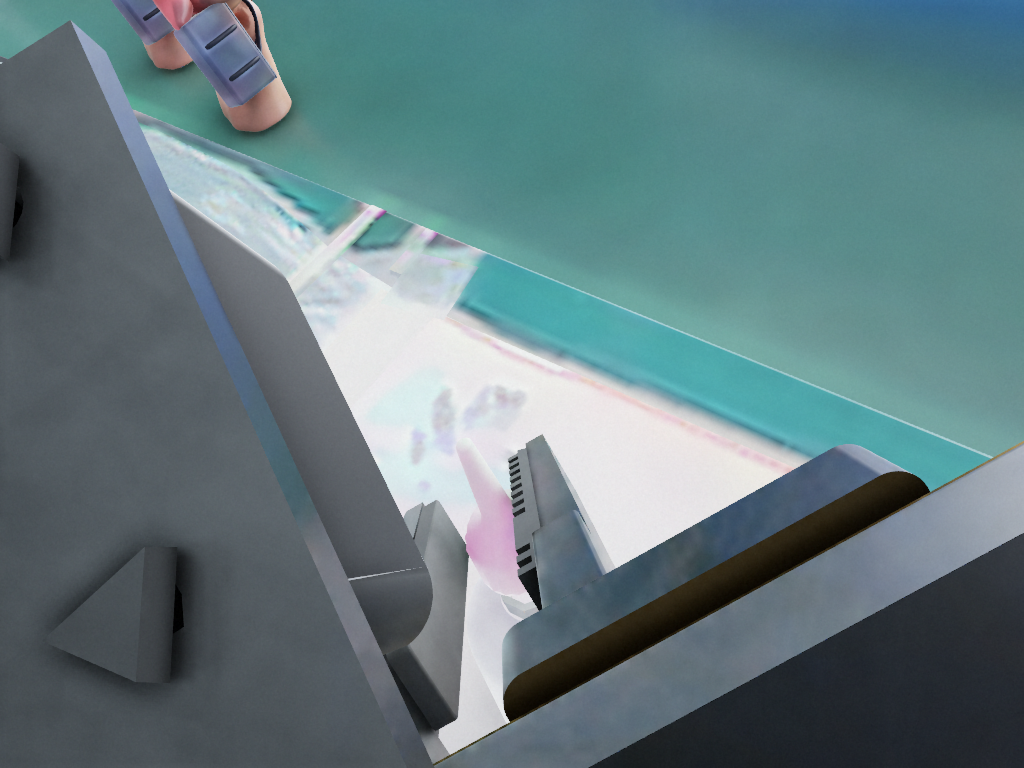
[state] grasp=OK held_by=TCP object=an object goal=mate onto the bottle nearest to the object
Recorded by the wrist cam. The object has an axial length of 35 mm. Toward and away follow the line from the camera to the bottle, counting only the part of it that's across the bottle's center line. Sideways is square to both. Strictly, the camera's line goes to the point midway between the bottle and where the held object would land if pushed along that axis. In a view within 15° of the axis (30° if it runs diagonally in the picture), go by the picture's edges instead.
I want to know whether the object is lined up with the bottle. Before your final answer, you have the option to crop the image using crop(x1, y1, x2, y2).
crop(370, 420, 620, 670)
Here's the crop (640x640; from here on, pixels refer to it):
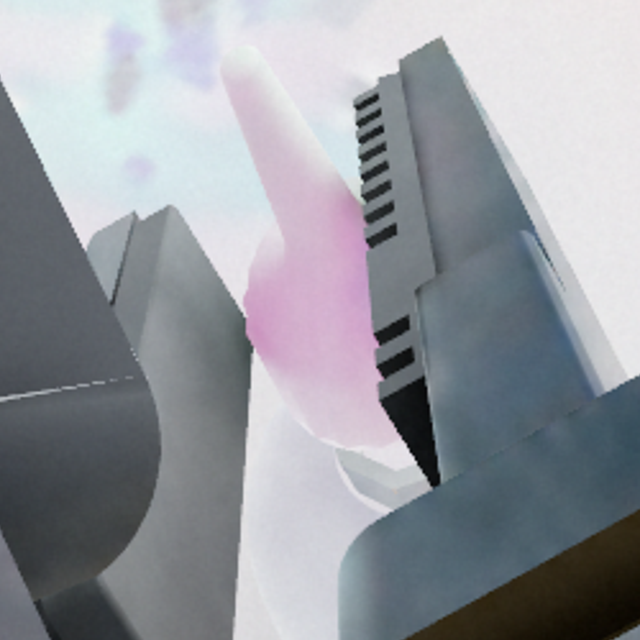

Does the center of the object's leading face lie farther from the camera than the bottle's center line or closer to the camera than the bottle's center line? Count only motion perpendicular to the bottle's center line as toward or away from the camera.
closer

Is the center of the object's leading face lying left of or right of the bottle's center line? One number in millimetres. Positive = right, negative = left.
0.9

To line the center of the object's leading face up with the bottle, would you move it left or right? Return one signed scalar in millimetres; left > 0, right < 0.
0.9

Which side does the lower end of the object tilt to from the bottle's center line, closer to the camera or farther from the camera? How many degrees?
closer, 7°

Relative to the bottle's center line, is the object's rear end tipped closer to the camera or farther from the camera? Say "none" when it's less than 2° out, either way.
farther

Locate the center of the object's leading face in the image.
(385, 350)

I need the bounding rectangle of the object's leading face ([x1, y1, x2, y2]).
[278, 252, 497, 456]

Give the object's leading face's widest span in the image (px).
229 px

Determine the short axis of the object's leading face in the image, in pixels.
193 px

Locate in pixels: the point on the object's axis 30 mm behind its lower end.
(255, 108)

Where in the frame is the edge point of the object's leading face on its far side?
(342, 267)

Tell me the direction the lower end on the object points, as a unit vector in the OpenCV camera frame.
[0.28, 0.65, 0.70]

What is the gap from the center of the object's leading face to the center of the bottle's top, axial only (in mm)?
13.2 mm

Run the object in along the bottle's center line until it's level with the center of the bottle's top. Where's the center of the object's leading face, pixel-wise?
(421, 420)
